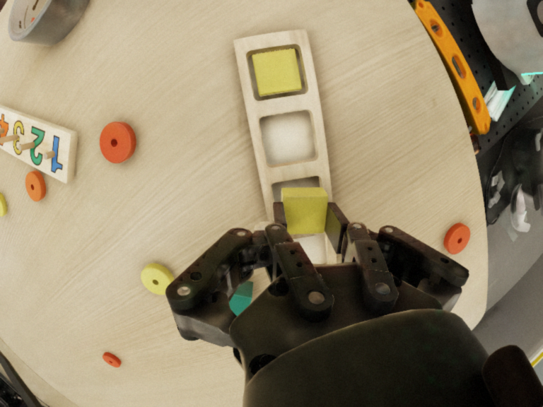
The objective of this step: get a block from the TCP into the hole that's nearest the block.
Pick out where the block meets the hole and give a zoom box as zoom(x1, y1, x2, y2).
zoom(240, 170, 340, 270)
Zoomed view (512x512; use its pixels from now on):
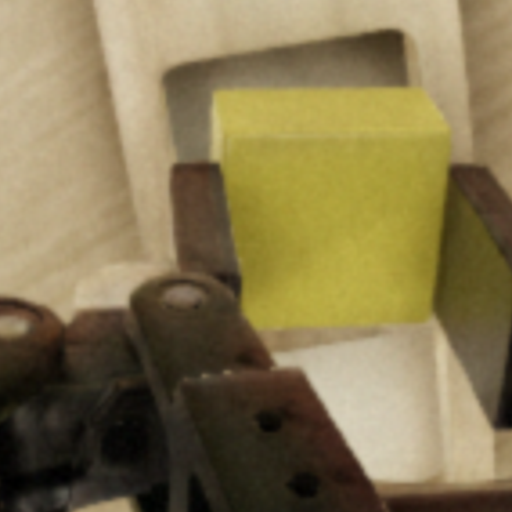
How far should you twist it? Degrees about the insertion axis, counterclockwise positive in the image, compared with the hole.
+10
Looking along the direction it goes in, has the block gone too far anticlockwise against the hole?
No
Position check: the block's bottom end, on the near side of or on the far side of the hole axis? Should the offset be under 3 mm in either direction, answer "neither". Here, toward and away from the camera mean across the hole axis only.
neither
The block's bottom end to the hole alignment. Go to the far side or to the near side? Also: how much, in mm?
1.0 mm to the near side
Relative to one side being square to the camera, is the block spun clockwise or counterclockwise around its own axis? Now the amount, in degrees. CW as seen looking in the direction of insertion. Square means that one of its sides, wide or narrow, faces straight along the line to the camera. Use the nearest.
23° clockwise
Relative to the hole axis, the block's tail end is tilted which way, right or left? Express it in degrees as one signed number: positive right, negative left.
1
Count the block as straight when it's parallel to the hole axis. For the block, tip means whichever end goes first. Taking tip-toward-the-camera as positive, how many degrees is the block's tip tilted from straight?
4 degrees
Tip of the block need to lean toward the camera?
No
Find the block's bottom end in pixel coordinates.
[314, 183]
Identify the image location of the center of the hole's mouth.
[303, 168]
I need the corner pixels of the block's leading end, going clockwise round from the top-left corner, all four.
[211, 87], [425, 85], [406, 271], [207, 276]
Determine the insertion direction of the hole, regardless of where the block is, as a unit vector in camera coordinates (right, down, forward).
[-0.01, -0.35, 0.94]
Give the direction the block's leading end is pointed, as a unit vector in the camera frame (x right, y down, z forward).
[-0.05, -0.41, 0.91]
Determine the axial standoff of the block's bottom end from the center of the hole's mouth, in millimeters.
4.9
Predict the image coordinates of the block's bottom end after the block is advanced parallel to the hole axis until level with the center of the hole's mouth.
[310, 172]
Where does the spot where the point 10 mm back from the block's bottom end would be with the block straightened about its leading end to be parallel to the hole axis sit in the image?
[323, 208]
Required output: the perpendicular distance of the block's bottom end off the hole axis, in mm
1.3
